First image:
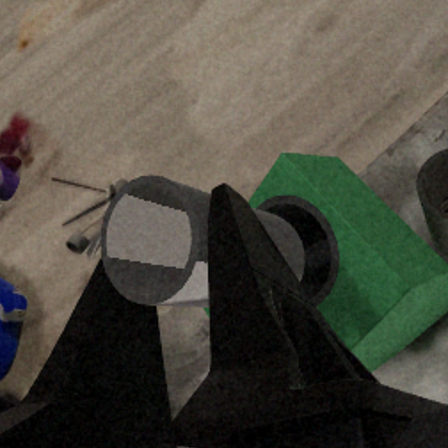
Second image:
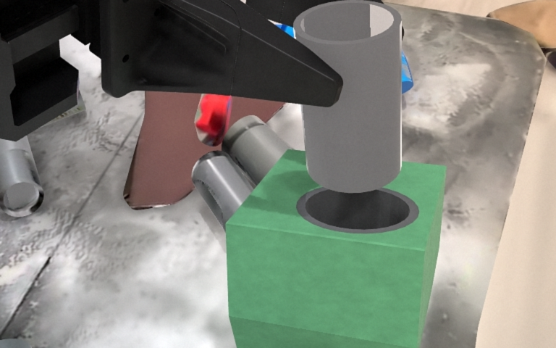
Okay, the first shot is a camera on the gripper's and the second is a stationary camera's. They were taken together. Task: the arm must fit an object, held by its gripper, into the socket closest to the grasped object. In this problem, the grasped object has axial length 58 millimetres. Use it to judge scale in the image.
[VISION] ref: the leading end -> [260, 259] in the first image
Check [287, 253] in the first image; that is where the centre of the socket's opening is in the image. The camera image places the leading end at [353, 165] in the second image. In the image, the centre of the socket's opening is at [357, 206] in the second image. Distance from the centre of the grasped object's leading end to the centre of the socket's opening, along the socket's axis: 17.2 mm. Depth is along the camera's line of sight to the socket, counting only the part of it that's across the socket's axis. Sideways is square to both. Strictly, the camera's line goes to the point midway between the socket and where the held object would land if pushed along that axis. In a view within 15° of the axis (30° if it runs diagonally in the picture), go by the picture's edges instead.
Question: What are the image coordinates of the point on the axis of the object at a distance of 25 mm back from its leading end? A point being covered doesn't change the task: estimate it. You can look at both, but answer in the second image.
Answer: [351, 107]
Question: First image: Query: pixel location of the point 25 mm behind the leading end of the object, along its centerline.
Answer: [218, 253]
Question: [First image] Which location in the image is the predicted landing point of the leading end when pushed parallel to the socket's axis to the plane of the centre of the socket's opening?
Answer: [291, 255]
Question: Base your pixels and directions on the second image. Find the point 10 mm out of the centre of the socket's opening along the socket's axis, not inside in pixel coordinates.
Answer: [358, 182]
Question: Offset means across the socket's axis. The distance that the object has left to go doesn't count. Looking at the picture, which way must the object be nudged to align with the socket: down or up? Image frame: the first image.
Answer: Up
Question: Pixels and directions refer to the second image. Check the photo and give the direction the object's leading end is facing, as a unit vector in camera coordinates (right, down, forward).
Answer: [0.10, 0.79, 0.60]
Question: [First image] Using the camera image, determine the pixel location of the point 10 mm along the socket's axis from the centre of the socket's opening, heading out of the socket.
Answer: [269, 256]
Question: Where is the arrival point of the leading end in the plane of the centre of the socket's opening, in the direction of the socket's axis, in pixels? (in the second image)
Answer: [352, 207]
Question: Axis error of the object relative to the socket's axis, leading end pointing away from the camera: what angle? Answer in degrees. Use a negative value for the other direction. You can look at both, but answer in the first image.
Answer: 13
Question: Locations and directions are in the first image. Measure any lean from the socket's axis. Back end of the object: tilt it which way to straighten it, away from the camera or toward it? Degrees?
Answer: Away from the camera, 13°
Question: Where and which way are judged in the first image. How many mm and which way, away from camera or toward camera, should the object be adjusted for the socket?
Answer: 1.8 mm away from the camera.
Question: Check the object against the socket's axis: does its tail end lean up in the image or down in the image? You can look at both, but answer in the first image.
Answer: Up
